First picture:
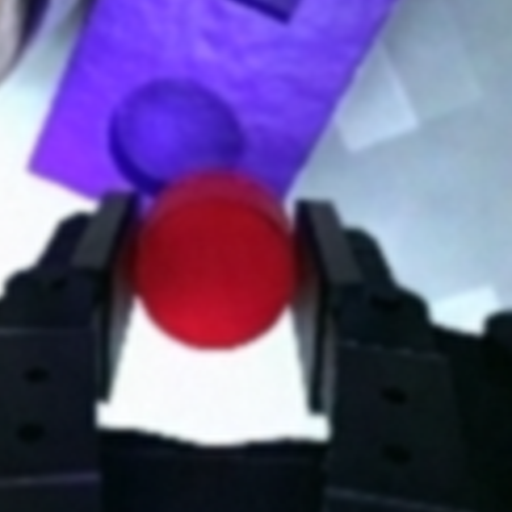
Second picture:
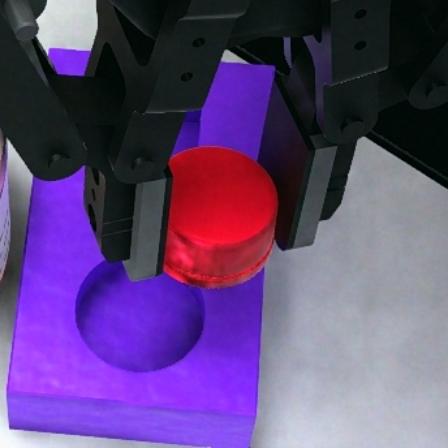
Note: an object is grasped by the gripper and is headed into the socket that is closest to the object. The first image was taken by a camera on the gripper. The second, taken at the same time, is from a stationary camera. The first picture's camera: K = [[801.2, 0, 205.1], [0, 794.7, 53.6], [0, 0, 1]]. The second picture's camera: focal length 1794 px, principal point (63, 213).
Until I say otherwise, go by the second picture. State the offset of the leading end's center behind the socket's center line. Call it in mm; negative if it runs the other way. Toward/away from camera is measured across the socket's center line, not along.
3.3
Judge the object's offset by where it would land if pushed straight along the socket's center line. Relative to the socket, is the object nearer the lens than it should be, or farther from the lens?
Farther
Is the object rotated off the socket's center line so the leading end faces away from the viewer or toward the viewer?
Toward
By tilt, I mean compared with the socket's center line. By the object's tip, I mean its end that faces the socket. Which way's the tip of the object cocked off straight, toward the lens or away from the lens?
Toward
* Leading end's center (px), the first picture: (216, 244)
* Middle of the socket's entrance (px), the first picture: (174, 142)
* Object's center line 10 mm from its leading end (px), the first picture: (214, 266)
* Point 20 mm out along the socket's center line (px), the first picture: (159, 183)
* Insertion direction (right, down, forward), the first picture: [0.13, -0.34, 0.93]
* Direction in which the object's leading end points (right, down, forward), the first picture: [0.03, -0.18, 0.98]
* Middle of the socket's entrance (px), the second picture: (140, 310)
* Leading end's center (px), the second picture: (208, 235)
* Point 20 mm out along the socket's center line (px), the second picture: (143, 274)
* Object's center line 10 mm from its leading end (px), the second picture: (212, 207)
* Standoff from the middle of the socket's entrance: 37.1 mm
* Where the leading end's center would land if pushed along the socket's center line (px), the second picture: (198, 304)
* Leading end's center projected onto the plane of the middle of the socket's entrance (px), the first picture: (233, 157)
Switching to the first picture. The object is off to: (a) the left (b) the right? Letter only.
b
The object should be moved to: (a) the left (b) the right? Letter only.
a
